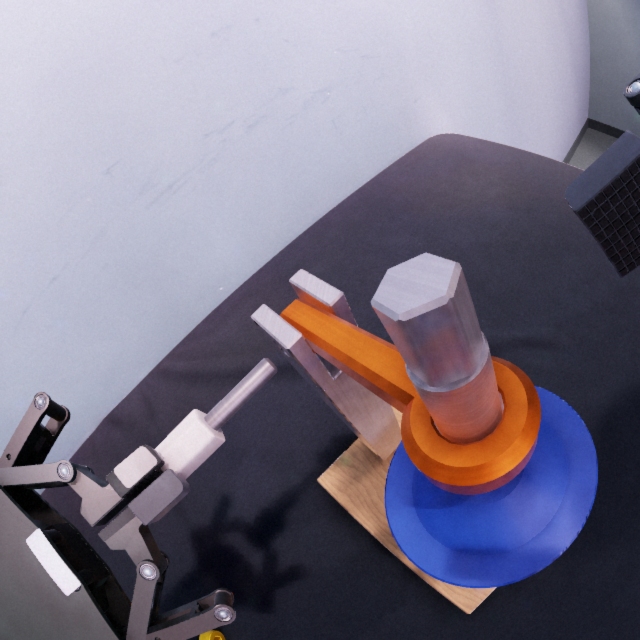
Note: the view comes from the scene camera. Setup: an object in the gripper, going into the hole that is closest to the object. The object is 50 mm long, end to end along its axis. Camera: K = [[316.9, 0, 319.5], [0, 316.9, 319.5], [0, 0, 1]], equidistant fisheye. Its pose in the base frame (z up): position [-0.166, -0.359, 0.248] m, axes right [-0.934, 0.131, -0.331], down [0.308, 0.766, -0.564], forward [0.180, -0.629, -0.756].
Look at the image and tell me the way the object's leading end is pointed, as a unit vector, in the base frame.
[-0.82, -0.57, 0.00]
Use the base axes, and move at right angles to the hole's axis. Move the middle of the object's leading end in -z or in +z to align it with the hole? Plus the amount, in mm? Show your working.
Move down in the image ≈ -1.2 mm, along [-0.43, 0.63, -0.65]
Move away from the camera ≈ -2.4 mm, along [0.37, -0.53, -0.76]
z: -1.2 × -0.65 + -2.4 × -0.76 = 2.6 mm
Answer: +z, 2.6 mm
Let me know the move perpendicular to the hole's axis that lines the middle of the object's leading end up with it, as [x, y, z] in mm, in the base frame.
[-0.4, 0.5, 2.6]
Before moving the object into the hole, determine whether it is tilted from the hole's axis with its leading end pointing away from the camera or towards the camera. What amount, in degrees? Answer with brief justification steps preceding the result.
Leading end at (272, 362)
50 mm back along its center line: (167, 466)
If it were straight, that would be at (168, 466)
The difference has a component of 0.4 px towards the camera
At about 1.26 px/mm, that's 0.4 / 1.26 = 0.3 mm
Its tail end leans asin(0.3 / 50) = 0° that way
Answer: 0 degrees
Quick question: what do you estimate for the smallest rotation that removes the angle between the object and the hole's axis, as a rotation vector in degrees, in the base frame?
[0, 0, 0]
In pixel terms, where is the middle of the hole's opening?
(281, 348)
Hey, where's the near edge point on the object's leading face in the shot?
(272, 362)
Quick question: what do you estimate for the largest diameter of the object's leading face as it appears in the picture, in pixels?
19 px
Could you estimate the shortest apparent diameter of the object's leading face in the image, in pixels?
0 px
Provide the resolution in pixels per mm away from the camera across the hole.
0.2
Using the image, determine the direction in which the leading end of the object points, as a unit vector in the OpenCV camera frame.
[0.69, -0.69, 0.21]
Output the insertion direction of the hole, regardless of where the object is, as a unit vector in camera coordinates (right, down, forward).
[0.69, -0.69, 0.21]
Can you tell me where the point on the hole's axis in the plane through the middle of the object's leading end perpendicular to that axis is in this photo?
(270, 360)
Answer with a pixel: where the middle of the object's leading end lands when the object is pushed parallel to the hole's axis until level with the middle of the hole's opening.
(284, 351)
